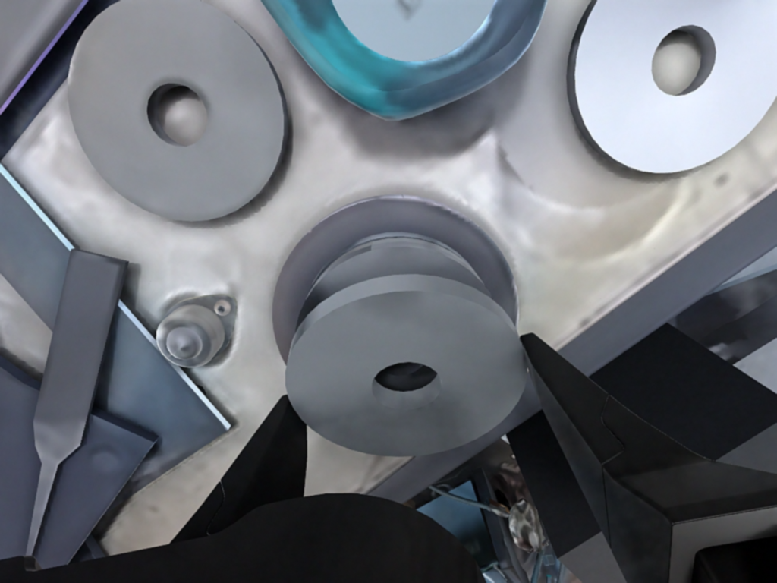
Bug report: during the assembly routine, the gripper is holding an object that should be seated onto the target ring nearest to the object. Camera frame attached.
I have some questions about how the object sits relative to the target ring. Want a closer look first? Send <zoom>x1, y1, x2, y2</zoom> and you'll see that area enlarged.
<zoom>160, 133, 610, 583</zoom>
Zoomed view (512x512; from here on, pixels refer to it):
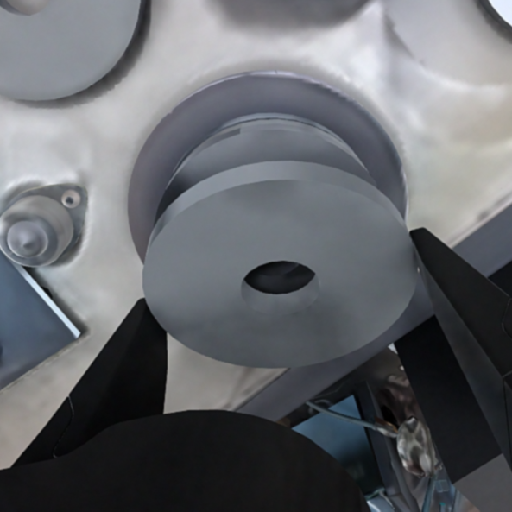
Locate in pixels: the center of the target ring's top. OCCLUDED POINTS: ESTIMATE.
(272, 245)
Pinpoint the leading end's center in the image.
(278, 268)
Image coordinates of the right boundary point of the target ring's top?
(392, 234)
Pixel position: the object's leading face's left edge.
(149, 278)
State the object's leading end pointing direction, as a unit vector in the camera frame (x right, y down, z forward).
[-0.03, -0.60, 0.80]
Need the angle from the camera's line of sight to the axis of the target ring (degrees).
27°
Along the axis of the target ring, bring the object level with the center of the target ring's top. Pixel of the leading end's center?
(276, 244)
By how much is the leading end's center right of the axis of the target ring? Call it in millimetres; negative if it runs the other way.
1
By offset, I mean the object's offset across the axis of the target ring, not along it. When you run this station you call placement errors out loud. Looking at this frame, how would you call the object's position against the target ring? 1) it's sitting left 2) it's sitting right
2
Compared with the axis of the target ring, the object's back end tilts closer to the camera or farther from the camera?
Farther
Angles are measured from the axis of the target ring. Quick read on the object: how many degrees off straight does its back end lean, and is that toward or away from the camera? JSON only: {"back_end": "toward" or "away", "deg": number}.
{"back_end": "away", "deg": 17}
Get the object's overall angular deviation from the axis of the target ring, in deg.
17°
